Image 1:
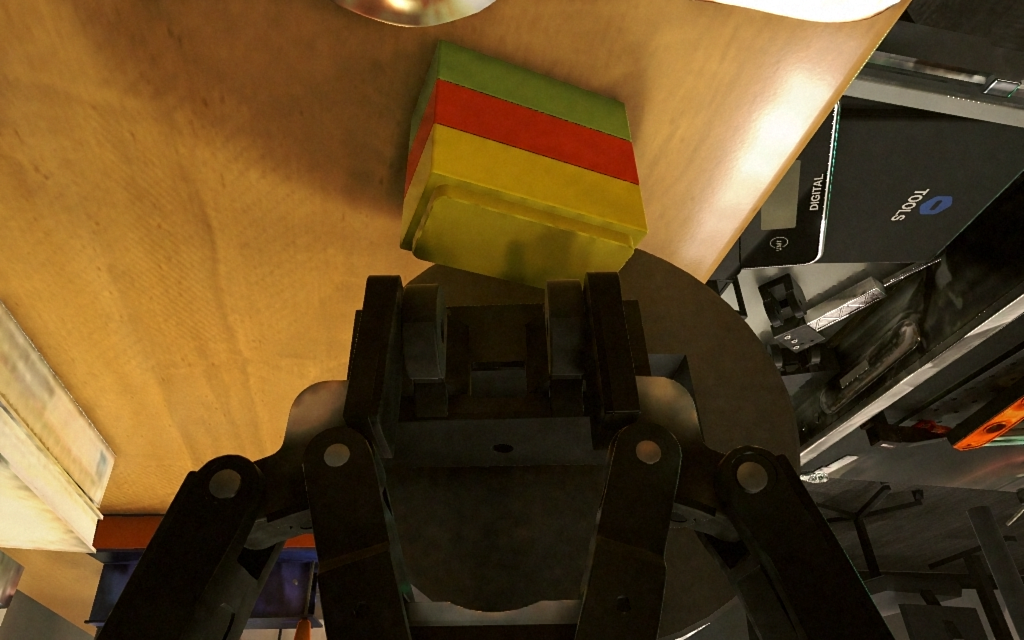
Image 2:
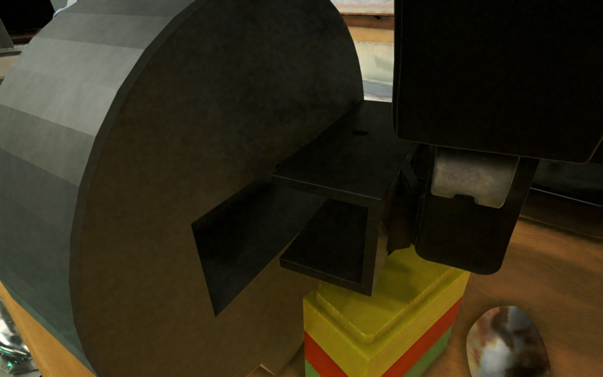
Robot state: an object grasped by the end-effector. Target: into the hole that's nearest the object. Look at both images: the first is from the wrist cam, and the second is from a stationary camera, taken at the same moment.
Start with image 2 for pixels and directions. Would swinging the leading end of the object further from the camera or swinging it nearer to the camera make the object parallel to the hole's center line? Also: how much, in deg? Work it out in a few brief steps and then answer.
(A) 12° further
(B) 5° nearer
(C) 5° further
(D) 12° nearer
If it were straight, the object would be seen about 65° from end-on
It's seen about 70° from end-on
Its tail end leans 70 - 65 = 5° further from the camera, so its leading end points nearer to the camera
Answer: C
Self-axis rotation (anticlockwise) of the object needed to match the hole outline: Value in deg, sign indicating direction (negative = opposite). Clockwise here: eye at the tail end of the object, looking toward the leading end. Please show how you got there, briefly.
Across its leading end, its midline runs from (324, 205) to (325, 126)
Matched to the hole, that would run from (324, 205) to (325, 126)
So it's rolled about 0°
Answer: 0
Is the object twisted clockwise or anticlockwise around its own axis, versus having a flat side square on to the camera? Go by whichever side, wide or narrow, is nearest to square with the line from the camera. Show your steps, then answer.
Across its leading end, its midline runs from (324, 205) to (325, 126)
Square to the camera, that would run from (315, 212) to (334, 124)
So it's rolled about 31° anticlockwise
Answer: anticlockwise
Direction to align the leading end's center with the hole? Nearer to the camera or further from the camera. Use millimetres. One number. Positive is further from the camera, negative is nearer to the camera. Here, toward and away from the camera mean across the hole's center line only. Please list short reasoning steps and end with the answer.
Image 2: leading end at (324, 168), hole at (285, 205)
Image 1: leading end at (502, 412), hole at (573, 403)
Let g be the gap along the axis, d the offset away from image 2's camera, and s the offset downward in image 2
s ≈ -17.2 mm
In image 2 it looks 9.7 mm out along the axis: 0.87 g + 0.49 d + 0.04 s = 9.7
In image 1 it looks -18.8 mm across the axis (right is positive): -0.96 d + 0.28 s = -18.8
Solving: g = 3.7 mm, d = 14.6 mm
Answer: -14.6
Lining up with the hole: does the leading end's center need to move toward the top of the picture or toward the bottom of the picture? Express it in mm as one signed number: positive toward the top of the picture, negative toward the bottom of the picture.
-17.2
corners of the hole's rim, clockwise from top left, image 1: (446, 351), (686, 354), (708, 457), (443, 458)
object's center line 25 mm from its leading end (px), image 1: (498, 369)
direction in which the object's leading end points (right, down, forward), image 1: [0.03, 0.57, 0.82]
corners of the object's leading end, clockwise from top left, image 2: (270, 174), (359, 96), (355, 165), (278, 266)
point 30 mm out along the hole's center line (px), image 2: (364, 233)
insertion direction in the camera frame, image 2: [-0.84, -0.26, 0.47]
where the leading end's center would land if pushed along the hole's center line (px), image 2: (316, 166)
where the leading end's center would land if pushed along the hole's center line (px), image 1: (501, 418)
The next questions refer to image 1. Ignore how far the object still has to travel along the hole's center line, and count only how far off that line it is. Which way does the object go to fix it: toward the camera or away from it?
Away from the camera, 10.5 mm.
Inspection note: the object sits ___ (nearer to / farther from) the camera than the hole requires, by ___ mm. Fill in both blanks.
Nearer to, 10.5 mm
